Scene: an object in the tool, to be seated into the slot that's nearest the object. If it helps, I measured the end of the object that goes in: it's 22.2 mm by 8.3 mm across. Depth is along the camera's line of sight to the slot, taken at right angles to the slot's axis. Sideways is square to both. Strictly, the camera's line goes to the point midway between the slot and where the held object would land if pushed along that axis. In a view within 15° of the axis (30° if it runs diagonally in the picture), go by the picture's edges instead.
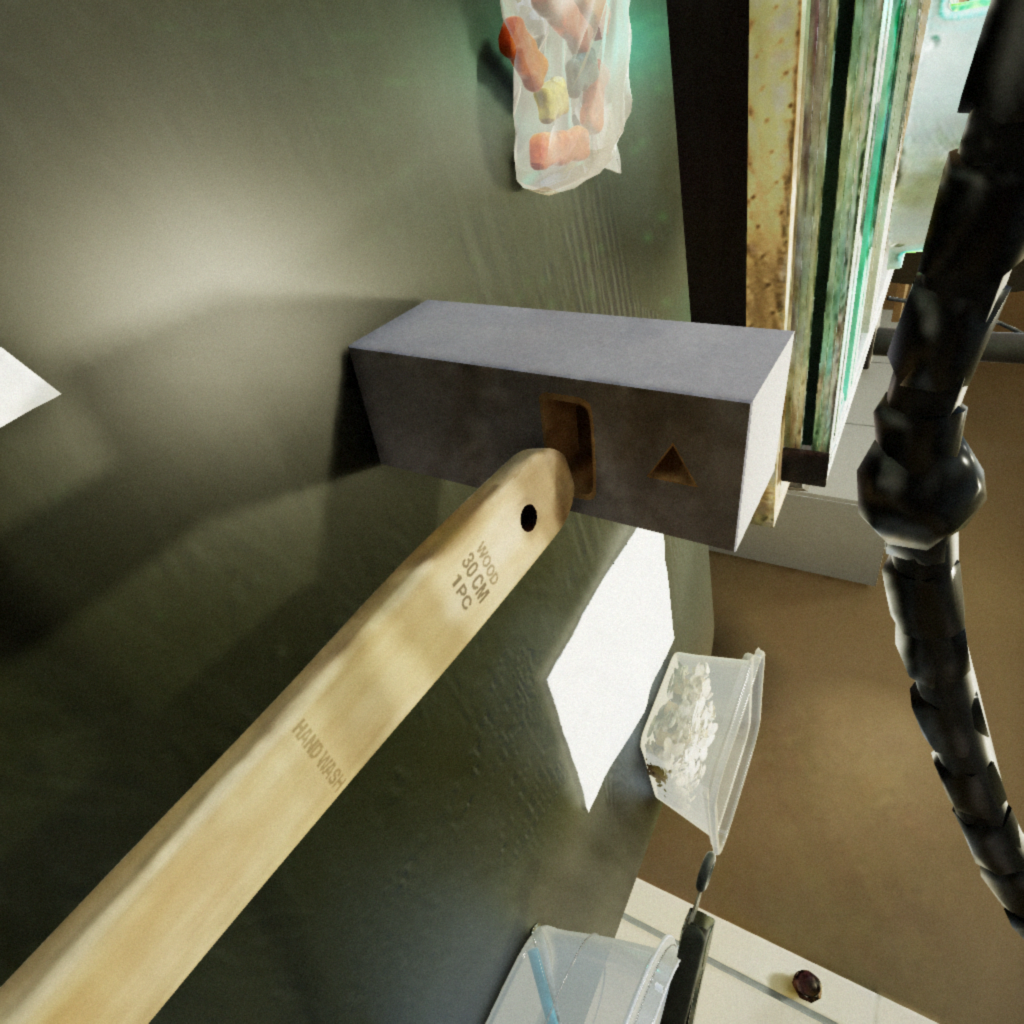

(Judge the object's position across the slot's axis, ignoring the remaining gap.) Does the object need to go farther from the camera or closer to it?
Closer to the camera, by 2.7 mm.
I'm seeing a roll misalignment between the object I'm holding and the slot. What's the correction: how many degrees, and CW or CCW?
13° CW
